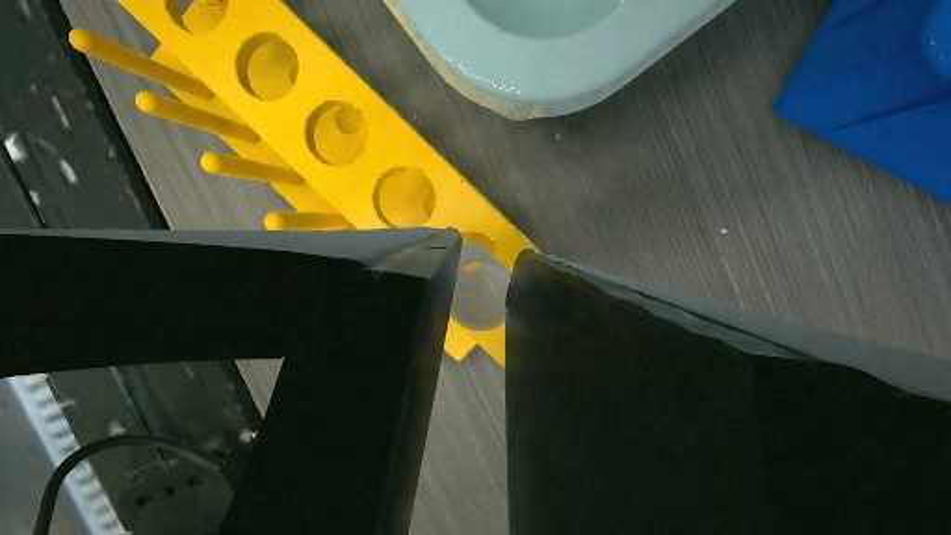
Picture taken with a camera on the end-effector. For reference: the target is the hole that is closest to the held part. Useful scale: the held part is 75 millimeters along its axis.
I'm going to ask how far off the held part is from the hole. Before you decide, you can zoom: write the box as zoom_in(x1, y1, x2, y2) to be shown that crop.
zoom_in(370, 150, 560, 340)
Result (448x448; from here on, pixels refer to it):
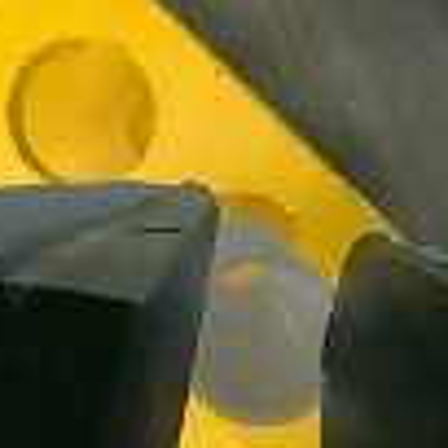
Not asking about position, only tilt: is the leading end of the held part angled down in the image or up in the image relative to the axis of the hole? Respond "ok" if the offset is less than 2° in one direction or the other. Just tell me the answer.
ok
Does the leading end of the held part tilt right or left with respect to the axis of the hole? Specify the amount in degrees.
left, 5°
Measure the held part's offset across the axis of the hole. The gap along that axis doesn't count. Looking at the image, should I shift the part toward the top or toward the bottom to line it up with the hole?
Shift it toward the bottom of the image.
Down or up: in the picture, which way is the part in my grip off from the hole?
up
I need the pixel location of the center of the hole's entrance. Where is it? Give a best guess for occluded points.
[240, 266]
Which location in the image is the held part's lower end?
[237, 255]
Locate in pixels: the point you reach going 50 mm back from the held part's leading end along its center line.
[249, 296]
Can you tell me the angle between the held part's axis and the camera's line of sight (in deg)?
5°
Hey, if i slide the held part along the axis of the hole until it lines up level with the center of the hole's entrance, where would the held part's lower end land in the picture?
[238, 252]
